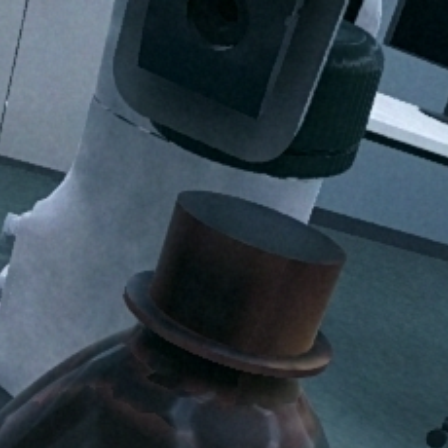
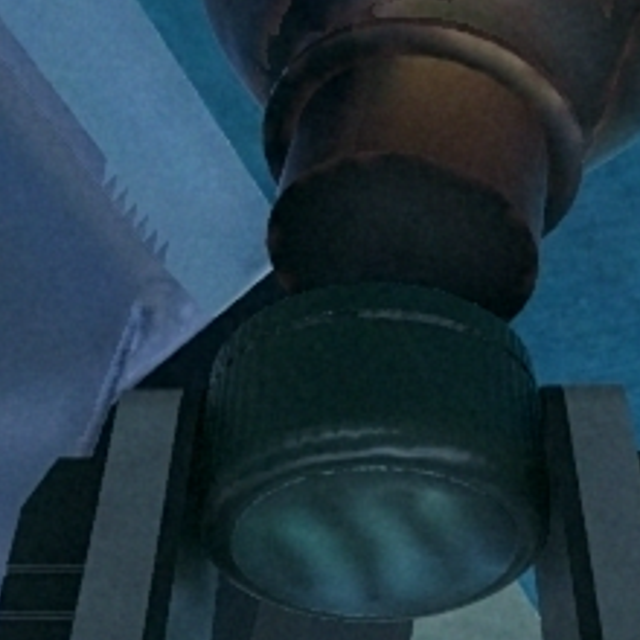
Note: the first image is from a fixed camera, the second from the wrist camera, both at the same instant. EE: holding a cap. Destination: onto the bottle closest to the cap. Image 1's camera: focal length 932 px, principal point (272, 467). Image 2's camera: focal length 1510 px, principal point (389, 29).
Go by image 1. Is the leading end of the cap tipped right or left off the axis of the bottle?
Right

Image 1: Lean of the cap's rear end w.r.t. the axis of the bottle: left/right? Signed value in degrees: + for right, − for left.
-7

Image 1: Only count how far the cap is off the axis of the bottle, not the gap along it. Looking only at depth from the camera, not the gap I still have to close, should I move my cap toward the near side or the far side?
Toward the near side.

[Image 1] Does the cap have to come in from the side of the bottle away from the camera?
Yes

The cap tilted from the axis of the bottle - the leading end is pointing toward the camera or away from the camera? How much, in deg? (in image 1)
Away, 8°

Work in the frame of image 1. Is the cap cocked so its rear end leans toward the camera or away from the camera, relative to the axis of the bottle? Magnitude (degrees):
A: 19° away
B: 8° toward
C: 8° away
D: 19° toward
B

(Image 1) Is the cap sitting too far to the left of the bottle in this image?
Yes

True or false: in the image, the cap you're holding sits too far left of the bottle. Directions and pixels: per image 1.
True

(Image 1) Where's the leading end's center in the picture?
(252, 137)

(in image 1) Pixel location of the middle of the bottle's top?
(263, 225)

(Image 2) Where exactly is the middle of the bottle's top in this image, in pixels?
(401, 256)

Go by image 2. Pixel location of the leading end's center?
(373, 382)

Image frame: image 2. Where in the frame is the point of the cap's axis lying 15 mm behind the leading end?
(374, 538)

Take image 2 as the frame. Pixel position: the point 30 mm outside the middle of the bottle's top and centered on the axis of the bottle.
(346, 535)

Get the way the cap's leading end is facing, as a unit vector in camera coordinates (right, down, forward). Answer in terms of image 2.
[-0.01, -0.67, 0.74]

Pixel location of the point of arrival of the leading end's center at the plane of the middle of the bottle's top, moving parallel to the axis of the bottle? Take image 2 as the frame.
(390, 297)

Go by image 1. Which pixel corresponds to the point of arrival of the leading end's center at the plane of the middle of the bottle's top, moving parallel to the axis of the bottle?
(228, 209)

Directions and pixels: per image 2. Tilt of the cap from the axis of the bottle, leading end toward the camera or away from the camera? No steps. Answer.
Toward

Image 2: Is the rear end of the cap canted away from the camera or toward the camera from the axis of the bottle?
Away
